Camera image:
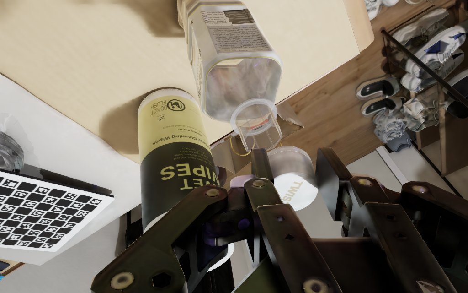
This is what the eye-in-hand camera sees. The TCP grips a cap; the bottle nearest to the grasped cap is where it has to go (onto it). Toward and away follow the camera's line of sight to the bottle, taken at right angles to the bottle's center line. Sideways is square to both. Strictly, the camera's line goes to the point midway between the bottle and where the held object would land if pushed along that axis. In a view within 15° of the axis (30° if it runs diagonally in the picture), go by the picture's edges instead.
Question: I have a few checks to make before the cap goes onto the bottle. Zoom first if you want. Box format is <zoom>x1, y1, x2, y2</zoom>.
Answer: <zoom>220, 110, 340, 230</zoom>
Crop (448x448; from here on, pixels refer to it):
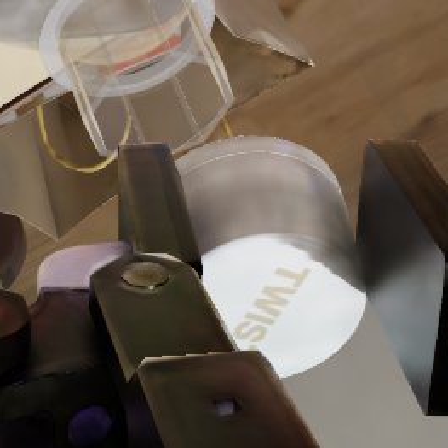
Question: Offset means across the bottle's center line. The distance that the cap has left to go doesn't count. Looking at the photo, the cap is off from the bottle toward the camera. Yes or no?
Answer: No
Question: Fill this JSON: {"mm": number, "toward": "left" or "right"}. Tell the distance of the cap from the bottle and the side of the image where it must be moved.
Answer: {"mm": 5.0, "toward": "left"}
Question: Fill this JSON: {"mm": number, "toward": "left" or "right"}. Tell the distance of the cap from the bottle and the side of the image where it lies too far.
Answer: {"mm": 5.0, "toward": "right"}
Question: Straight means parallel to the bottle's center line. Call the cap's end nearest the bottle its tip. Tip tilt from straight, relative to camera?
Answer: 15° away from the camera.
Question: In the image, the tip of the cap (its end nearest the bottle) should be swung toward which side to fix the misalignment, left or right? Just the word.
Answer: left
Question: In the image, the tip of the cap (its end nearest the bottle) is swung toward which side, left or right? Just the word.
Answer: right
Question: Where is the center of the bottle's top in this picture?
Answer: (160, 109)
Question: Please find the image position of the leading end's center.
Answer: (239, 217)
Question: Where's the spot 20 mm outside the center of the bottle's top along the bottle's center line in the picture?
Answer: (196, 197)
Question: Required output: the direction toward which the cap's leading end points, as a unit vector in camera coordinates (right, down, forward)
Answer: [-0.04, -0.57, 0.82]
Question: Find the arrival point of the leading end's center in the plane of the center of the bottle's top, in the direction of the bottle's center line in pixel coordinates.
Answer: (194, 115)
